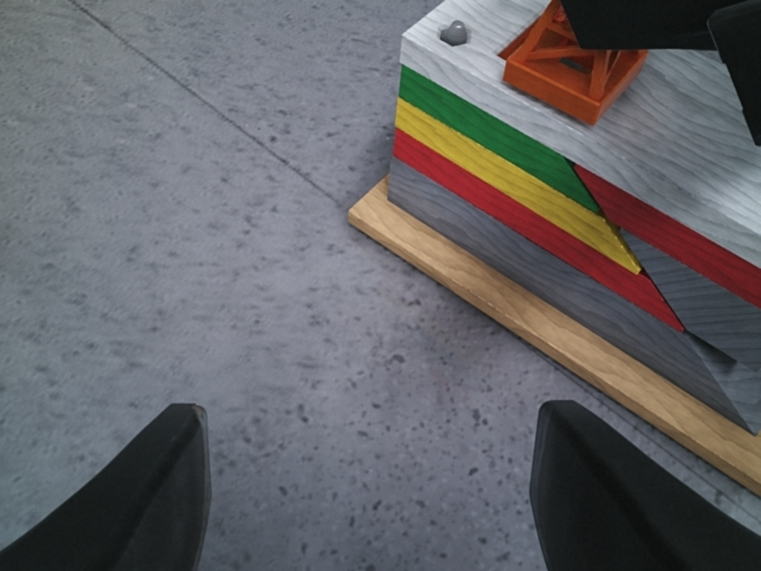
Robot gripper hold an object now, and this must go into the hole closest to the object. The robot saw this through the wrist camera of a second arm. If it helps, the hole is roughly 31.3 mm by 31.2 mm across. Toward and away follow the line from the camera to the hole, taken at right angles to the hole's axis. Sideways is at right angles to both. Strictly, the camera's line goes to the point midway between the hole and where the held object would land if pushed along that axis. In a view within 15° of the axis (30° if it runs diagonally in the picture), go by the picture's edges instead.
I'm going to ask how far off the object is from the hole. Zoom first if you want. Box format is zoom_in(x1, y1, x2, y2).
zoom_in(380, 0, 690, 310)
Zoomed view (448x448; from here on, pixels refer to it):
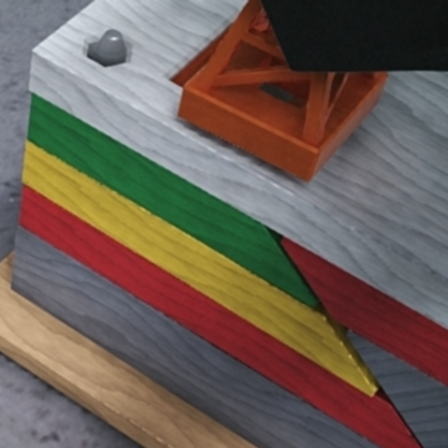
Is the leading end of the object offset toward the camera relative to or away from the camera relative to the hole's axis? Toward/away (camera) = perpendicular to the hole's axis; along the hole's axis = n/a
toward
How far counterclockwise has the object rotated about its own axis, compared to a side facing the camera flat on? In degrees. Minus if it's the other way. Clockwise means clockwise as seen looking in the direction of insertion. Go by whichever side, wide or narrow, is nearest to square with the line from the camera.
-18.2
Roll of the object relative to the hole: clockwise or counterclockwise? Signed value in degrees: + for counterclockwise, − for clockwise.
+0.8
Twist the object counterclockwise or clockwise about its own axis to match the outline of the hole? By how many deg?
clockwise, 0.8°
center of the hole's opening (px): (269, 73)
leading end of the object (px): (277, 111)
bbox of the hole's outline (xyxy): [165, 6, 371, 148]
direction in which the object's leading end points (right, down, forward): [-0.03, 0.57, 0.82]
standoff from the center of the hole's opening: 2.0 mm
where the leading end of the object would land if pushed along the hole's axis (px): (274, 119)
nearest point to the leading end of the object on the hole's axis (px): (271, 65)
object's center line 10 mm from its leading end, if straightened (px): (291, 71)
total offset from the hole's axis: 14.3 mm
